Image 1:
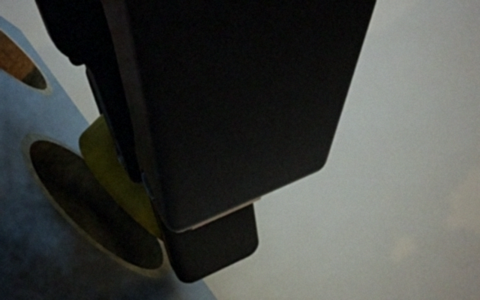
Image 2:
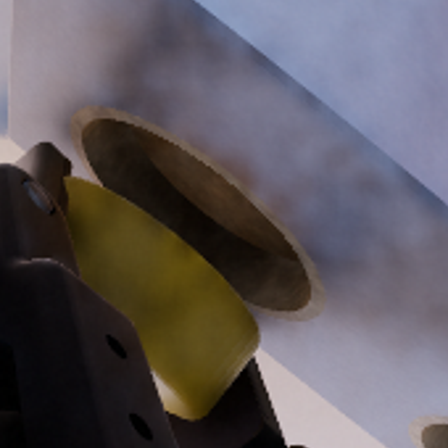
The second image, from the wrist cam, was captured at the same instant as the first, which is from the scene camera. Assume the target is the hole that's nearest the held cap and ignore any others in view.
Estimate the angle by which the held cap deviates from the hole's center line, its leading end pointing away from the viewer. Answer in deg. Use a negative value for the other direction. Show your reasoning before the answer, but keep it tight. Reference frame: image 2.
If it were straight, the held cap would be seen about 75° from end-on
It's seen about 76° from end-on
Its tail end leans 76 - 75 = 1° away from the viewer, so its leading end points toward the viewer
So: -1

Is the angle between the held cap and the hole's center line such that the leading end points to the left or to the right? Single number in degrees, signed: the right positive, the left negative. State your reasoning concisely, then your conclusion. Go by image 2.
Leading end at [157, 262]
10 mm back along its center line: [116, 309]
If it were straight, that would be at [116, 309]
The difference has a component of 0.5 px to the left
At about 6.43 px/mm, that's 0.5 / 6.43 = 0.1 mm
Its tail end leans asin(0.1 / 10) = 1° that way, so its leading end points to the right
So: 1

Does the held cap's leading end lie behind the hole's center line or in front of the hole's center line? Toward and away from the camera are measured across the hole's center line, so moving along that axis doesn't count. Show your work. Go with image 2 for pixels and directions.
Image 2: leading end at [157, 262], hole at [191, 221]
Image 1: leading end at [136, 194], hole at [100, 202]
Let g be the gap along the axis, d the offset away from image 2's camera, and s the offset to the right in image 2
s ≈ 0.0 mm
In image 2 it looks 8.4 mm out along the axis: 0.95 g + 0.32 d = 8.4
In image 1 it looks 5.0 mm across the axis (down is positive): 0.55 d - 0.84 s = 5.0
Solving: g = 5.8 mm, d = 9.1 mm
So: behind
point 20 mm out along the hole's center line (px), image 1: [158, 146]
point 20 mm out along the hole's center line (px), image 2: [105, 323]
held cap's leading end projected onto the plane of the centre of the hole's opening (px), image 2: [179, 235]
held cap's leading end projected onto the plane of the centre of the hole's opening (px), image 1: [121, 210]

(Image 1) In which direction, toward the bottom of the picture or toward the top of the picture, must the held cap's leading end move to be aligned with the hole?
up

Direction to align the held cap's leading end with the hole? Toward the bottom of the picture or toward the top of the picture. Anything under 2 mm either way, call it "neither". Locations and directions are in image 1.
up
